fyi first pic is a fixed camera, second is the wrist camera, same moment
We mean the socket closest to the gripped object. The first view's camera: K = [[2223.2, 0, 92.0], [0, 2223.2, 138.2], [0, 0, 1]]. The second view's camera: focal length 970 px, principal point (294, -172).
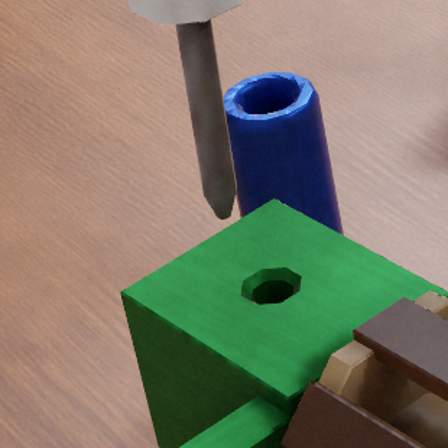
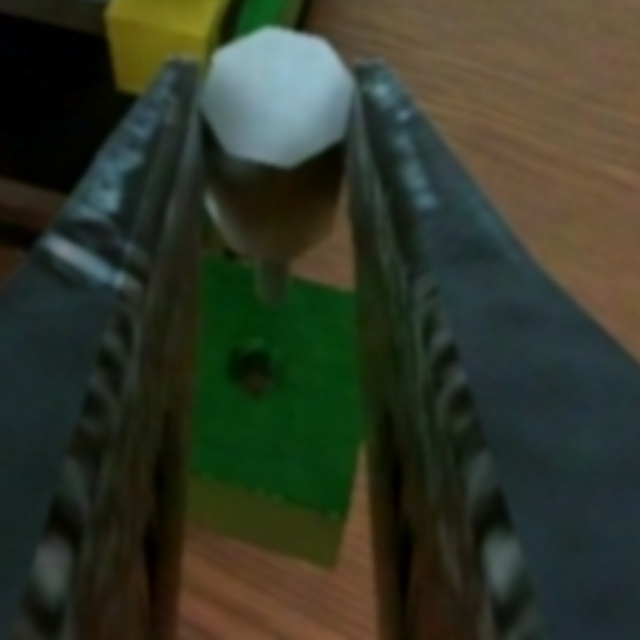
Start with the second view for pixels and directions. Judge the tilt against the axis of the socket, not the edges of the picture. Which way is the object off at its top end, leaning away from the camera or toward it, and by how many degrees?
Toward the camera, 3°

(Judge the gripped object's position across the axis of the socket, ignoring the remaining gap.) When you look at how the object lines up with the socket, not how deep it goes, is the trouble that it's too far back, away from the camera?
Yes

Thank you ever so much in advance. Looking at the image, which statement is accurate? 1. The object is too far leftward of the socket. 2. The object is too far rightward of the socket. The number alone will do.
2

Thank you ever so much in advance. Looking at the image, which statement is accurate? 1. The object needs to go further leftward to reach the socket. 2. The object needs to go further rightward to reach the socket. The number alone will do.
1
